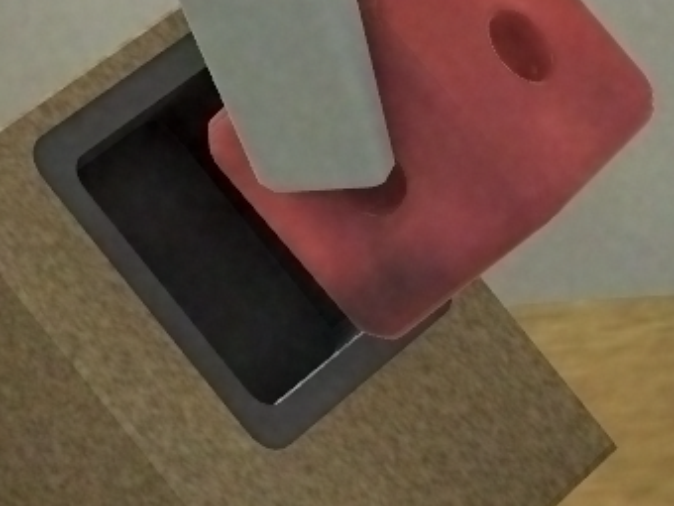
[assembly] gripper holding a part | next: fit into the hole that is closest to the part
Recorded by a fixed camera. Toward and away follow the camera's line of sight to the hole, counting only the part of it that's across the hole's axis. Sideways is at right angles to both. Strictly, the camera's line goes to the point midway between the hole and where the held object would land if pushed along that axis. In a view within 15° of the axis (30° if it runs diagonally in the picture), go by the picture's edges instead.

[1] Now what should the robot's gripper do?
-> Roll the part 3° clockwise, as seen from its rear end. Move the part 4.0 mm toward the top of the picture and 1.6 mm toward the viewer. Then guide it straight in.
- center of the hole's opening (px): (247, 226)
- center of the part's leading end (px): (343, 191)
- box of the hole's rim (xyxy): [66, 48, 421, 414]
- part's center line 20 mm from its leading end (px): (450, 104)
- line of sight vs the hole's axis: 50°
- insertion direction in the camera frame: [-0.56, 0.49, 0.67]
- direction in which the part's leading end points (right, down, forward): [-0.58, 0.50, 0.65]
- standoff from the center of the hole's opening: 13.4 mm
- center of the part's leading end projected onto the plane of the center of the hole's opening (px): (276, 247)
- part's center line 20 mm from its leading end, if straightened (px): (448, 105)
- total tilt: 1°
